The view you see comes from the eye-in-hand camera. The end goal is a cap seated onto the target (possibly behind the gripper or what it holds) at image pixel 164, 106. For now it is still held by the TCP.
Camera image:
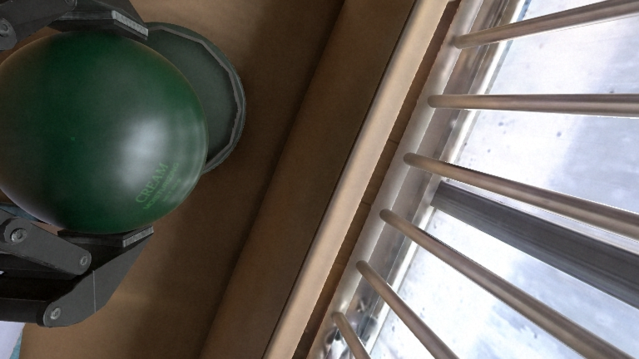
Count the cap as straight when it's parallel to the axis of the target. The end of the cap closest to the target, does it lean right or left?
It leans right.

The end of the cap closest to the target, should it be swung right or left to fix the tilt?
It should be swung left.

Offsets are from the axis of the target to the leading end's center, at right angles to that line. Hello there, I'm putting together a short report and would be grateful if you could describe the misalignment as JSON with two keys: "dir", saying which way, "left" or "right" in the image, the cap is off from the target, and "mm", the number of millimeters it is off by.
{"dir": "left", "mm": 18}

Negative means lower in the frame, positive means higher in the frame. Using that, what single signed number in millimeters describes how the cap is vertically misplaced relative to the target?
-11 mm

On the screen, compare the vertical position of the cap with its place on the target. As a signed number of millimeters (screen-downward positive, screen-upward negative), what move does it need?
-11 mm

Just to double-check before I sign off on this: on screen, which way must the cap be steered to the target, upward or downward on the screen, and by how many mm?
Upward, 11 mm

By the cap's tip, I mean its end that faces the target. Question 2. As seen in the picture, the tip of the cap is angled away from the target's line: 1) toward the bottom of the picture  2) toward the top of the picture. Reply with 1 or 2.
1
